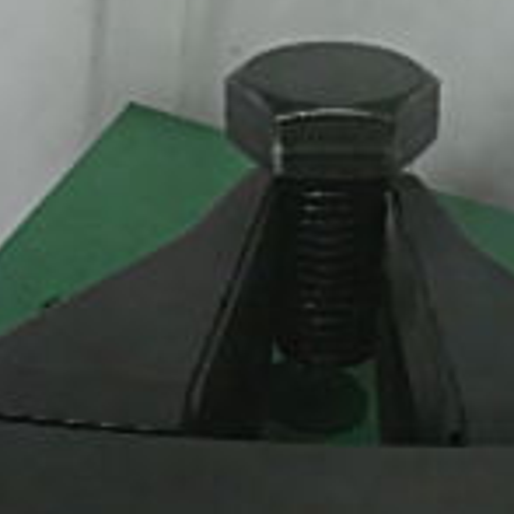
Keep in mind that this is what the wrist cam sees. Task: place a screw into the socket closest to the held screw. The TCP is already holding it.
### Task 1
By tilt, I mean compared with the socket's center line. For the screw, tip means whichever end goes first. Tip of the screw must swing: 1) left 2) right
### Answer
1
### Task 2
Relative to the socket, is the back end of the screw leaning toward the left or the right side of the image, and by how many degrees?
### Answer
Toward the left side, 12 degrees
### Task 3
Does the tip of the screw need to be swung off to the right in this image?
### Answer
No.
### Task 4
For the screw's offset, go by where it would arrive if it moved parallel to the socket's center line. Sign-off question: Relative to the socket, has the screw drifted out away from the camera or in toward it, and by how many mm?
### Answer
In toward the camera, 2 mm
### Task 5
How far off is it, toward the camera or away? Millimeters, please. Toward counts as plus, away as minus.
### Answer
+2 mm
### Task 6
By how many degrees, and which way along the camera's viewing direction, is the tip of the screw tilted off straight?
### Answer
2° toward the camera
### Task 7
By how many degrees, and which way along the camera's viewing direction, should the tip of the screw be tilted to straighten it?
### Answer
2° away from the camera
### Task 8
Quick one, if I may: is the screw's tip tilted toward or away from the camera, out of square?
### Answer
Toward
